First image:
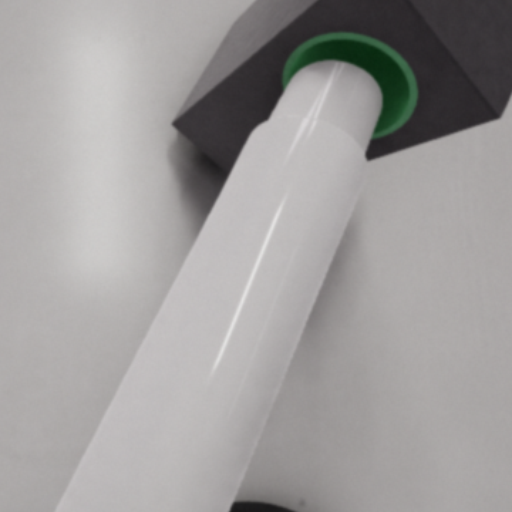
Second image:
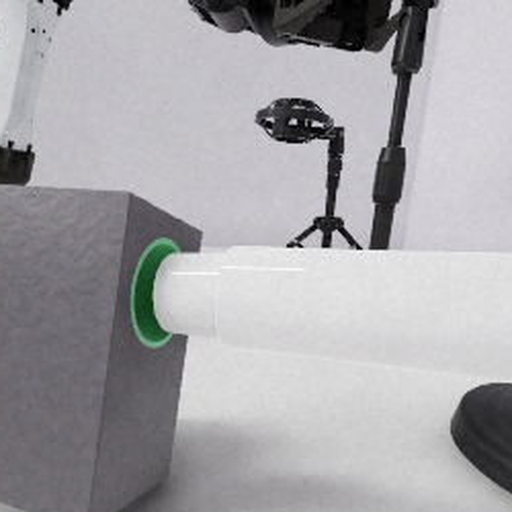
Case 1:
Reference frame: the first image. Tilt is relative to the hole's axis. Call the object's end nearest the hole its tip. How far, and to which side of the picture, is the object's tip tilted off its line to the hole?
3.4° to the left
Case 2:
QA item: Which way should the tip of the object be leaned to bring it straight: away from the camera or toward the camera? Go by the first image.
The tip should be leaned 1.9° toward the camera.
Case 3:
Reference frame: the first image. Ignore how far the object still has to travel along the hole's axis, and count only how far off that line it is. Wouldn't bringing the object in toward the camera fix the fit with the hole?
No
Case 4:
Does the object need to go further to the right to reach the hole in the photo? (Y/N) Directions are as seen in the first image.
Y
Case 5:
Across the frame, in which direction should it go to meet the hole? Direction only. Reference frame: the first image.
right
